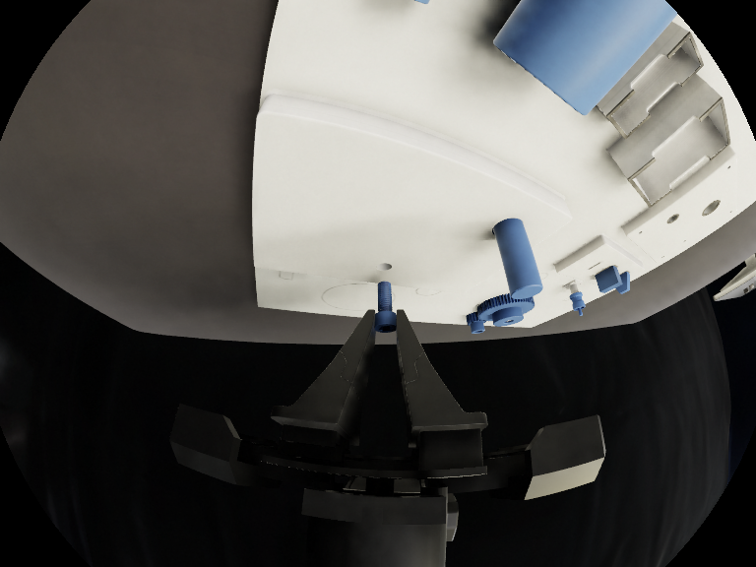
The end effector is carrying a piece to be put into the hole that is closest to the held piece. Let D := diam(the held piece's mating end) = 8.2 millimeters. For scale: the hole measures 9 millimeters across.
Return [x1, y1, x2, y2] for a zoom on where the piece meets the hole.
[330, 250, 430, 350]
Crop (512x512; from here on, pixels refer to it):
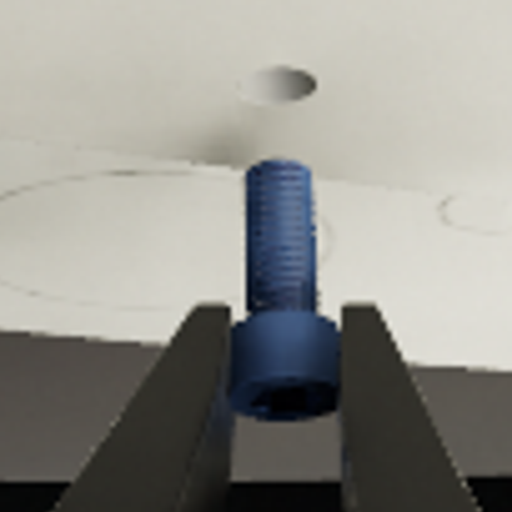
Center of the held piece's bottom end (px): (278, 177)
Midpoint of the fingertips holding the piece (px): (298, 319)
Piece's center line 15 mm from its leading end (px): (282, 291)
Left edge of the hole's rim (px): (237, 89)
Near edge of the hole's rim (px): (275, 68)
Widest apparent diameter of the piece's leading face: 70 px
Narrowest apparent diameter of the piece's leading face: 37 px
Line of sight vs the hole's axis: 62.0 degrees
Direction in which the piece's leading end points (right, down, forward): [-0.02, -0.85, 0.53]
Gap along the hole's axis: 7.9 mm
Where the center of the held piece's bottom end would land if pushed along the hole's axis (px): (275, 117)
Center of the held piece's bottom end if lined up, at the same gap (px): (280, 149)
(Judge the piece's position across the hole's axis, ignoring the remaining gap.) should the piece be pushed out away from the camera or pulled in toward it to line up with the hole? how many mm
pulled in toward the camera, 7.6 mm
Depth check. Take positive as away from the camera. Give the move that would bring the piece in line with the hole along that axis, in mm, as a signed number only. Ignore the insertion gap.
-7.6
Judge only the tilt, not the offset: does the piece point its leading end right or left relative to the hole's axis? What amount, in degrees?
Right, 0.6 degrees
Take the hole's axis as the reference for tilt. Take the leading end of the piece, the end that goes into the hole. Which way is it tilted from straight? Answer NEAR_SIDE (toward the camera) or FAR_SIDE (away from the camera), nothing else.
FAR_SIDE
